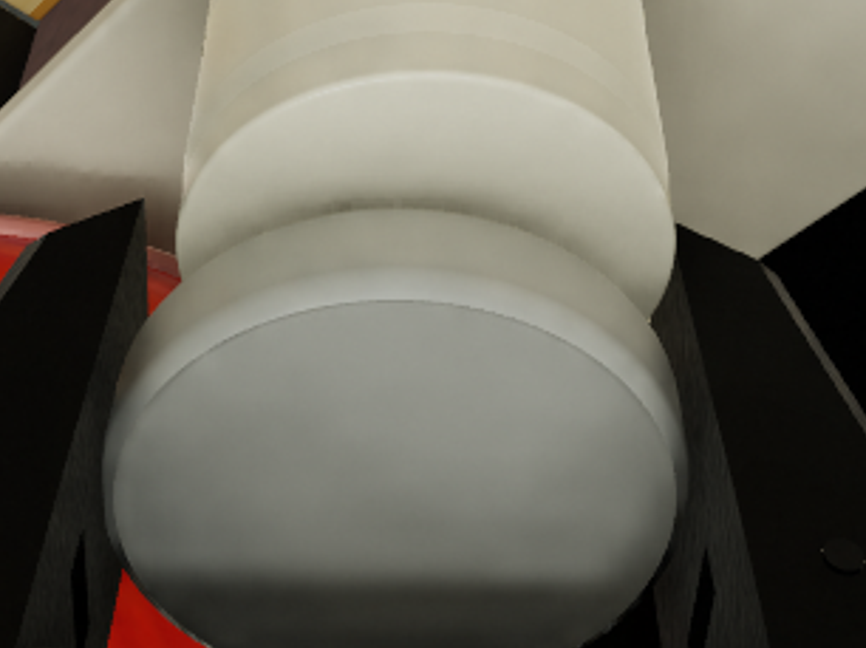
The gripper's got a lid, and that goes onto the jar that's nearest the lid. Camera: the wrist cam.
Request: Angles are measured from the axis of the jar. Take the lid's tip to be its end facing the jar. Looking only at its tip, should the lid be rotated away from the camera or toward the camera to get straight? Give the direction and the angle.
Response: Toward the camera, 8°

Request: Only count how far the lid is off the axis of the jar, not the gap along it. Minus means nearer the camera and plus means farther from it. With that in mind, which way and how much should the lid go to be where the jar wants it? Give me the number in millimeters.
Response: -13 mm

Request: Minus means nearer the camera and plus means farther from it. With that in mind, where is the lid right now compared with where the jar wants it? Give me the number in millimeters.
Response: +13 mm

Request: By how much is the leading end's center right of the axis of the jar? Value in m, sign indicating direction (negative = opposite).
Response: -0.002

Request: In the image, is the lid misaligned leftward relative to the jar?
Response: Yes
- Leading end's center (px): (398, 426)
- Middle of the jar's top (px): (426, 263)
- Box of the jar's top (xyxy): [179, 77, 676, 416]
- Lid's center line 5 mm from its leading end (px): (397, 475)
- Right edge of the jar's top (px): (677, 263)
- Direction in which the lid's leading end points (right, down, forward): [-0.02, -0.49, 0.87]
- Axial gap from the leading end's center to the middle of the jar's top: 0.006 m
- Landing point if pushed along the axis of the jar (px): (399, 366)
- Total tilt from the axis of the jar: 8°
